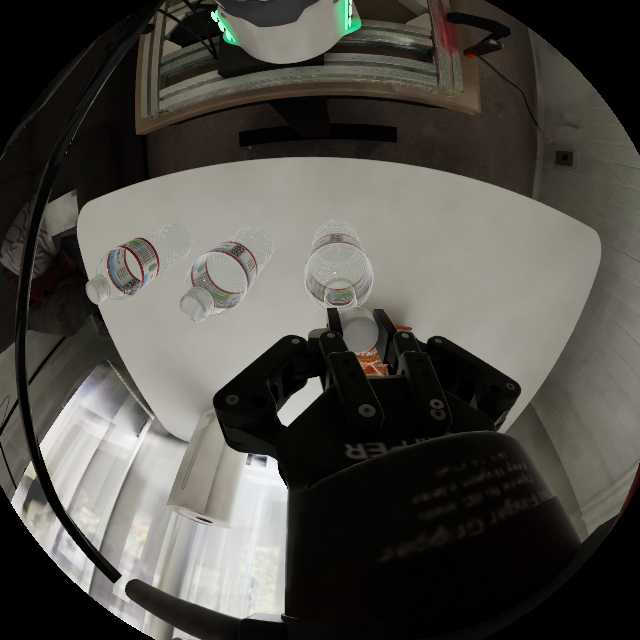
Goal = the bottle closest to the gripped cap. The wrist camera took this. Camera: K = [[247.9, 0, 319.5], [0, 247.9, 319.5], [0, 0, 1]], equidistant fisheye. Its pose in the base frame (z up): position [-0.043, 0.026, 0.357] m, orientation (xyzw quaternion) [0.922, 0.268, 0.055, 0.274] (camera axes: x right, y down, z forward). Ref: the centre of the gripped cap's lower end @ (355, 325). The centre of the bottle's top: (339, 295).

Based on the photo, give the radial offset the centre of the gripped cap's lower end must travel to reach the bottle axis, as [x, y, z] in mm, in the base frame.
[-11.5, -0.2, 0.0]
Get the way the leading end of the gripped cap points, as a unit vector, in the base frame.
[0.00, -0.13, -0.99]
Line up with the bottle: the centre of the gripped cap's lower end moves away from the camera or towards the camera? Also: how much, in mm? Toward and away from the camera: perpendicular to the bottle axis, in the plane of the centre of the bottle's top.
towards, 7 mm
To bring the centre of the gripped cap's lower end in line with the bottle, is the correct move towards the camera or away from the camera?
towards
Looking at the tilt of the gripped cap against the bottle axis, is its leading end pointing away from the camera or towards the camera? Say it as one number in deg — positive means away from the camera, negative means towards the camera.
6
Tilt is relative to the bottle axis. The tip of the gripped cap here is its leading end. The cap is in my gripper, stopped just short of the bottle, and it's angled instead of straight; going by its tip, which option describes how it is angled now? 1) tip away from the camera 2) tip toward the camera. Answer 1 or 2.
1
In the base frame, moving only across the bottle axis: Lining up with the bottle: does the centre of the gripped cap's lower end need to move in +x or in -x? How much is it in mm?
-x, 12 mm
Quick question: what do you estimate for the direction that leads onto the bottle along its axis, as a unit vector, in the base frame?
[0.00, 0.00, -1.00]
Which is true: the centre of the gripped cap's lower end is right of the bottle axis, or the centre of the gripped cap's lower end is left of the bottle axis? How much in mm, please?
right, 9 mm
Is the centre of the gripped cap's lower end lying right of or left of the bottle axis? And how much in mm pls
right, 9 mm
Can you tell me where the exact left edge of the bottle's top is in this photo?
(321, 297)
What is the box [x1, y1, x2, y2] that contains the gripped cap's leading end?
[334, 307, 374, 343]
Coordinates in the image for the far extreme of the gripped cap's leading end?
(356, 343)
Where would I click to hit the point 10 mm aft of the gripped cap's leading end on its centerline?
(357, 332)
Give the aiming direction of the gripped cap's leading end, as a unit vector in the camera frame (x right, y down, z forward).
[-0.02, -0.44, 0.90]
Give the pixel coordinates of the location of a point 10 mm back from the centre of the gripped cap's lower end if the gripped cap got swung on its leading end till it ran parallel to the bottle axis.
(356, 334)
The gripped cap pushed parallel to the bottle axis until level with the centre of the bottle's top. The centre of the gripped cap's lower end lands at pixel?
(351, 302)
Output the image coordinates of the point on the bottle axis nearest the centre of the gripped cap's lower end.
(341, 318)
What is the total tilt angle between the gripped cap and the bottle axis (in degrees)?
7°
